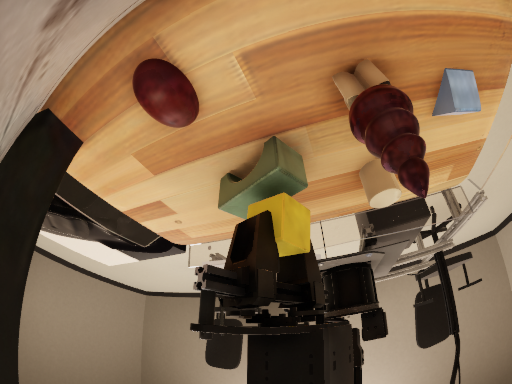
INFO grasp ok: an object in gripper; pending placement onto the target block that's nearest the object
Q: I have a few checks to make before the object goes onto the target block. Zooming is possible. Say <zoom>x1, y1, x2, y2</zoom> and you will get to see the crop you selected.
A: <zoom>190, 50, 450, 310</zoom>
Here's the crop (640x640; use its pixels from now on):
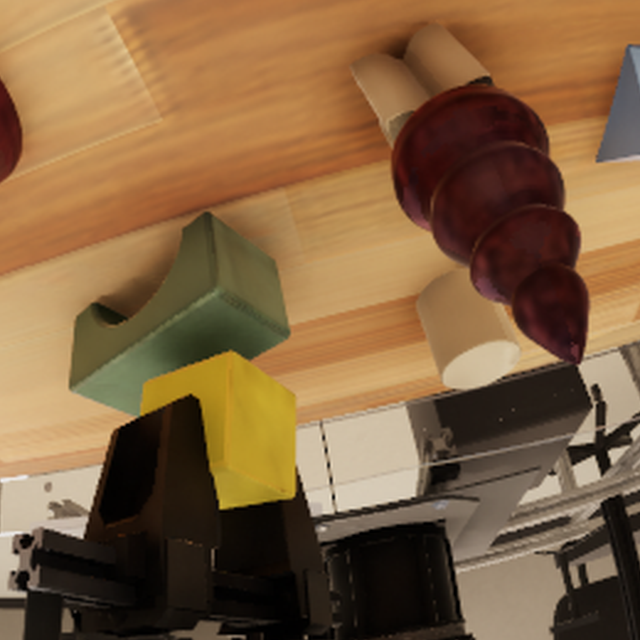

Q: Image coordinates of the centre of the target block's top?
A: [172, 367]

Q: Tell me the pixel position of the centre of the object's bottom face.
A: [221, 387]

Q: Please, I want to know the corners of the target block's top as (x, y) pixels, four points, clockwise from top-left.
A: [66, 392], [215, 289], [293, 338], [142, 422]

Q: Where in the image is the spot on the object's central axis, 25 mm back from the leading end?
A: [216, 478]

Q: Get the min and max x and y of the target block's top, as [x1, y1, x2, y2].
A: [66, 289, 293, 422]

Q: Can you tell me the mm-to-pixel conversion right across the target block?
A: 3.6

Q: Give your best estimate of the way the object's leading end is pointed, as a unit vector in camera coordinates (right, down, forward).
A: [0.09, -0.86, 0.50]

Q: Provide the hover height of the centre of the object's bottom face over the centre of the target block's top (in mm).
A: 9 mm

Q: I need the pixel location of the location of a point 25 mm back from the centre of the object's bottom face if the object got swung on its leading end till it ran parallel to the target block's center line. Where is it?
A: [228, 476]

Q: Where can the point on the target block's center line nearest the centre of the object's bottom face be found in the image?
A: [173, 395]

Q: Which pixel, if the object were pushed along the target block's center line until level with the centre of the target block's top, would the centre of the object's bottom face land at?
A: [218, 359]

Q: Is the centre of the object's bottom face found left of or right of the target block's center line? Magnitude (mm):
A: Right, 13 mm

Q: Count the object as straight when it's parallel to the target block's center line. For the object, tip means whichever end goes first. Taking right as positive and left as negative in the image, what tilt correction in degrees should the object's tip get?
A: -7°

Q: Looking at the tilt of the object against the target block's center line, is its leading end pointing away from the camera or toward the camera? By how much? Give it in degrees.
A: Toward, 4°
